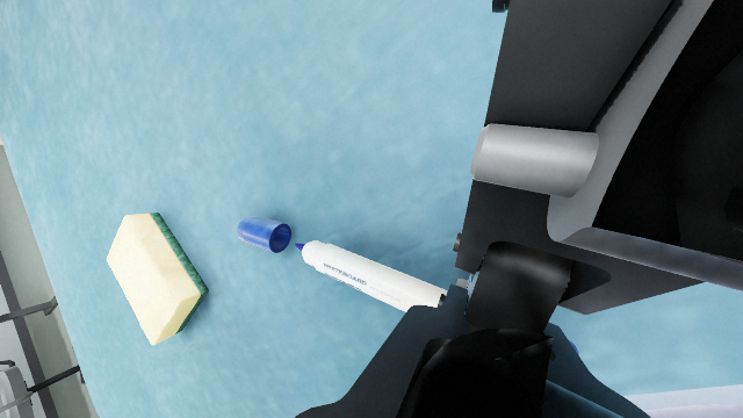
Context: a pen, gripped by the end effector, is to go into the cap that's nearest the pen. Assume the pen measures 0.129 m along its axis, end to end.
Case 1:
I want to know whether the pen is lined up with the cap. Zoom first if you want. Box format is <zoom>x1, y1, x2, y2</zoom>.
<zoom>220, 190, 340, 310</zoom>
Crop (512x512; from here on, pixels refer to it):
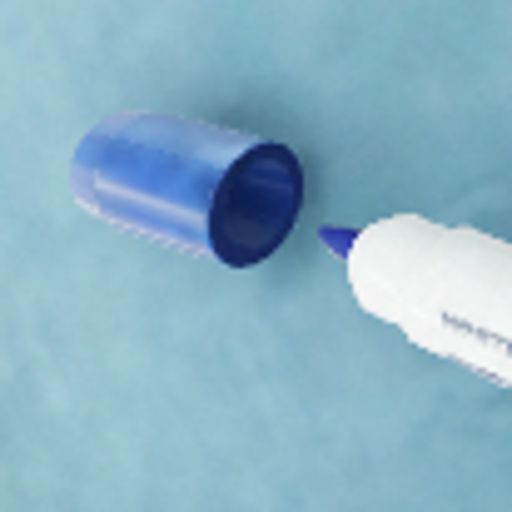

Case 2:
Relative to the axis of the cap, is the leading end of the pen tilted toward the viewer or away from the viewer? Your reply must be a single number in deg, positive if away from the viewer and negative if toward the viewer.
1

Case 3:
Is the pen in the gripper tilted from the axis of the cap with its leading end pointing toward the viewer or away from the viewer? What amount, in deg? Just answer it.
away, 1°

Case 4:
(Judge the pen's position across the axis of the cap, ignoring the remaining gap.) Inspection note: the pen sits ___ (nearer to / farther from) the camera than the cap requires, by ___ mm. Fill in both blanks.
Nearer to, 7 mm

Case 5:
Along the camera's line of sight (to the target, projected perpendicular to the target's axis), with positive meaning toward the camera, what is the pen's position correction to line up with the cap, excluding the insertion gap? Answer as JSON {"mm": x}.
{"mm": -7}

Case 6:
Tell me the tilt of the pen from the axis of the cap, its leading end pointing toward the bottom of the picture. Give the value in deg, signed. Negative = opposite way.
-5
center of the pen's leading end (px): [322, 232]
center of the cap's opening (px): [259, 205]
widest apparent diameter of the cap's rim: 96 px
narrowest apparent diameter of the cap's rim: 62 px
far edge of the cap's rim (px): [288, 213]
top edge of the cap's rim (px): [276, 160]
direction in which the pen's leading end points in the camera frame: [-0.88, -0.27, 0.39]
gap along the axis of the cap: 1.7 cm
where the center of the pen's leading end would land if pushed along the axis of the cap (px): [224, 202]
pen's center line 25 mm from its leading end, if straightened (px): [482, 280]
